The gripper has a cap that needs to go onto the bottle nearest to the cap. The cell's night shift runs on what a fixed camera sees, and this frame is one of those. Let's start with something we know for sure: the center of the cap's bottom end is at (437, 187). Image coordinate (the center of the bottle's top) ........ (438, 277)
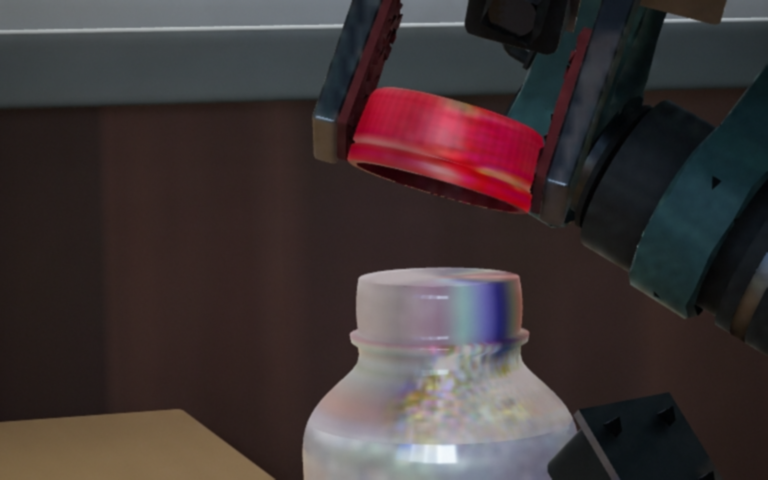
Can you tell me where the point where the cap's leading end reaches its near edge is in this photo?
(442, 180)
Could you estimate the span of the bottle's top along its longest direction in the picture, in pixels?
163 px
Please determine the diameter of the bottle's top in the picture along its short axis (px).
21 px
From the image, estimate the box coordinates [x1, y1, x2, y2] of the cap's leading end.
[346, 159, 528, 214]
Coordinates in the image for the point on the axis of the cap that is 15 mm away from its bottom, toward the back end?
(456, 121)
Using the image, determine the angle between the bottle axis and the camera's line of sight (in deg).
83°
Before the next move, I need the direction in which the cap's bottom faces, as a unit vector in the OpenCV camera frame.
[-0.28, 0.96, -0.06]
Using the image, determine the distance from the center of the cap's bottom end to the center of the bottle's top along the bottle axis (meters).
0.0203 m
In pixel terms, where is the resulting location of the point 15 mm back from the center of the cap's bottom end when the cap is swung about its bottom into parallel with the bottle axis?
(436, 118)
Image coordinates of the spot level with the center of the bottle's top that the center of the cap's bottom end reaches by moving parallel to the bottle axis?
(438, 280)
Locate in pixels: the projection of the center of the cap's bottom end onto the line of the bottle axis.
(437, 185)
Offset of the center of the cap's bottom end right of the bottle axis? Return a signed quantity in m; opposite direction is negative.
-0.0001
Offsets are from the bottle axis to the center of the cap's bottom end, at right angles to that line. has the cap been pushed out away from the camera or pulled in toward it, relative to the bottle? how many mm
pulled in toward the camera, 5.0 mm
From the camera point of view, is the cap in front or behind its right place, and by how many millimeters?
In front, 5.0 mm
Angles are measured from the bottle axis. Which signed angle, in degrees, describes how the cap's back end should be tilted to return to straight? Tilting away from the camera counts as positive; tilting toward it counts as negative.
-10°
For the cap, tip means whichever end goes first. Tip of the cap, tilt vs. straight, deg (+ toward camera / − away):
10°
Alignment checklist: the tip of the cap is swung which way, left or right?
left
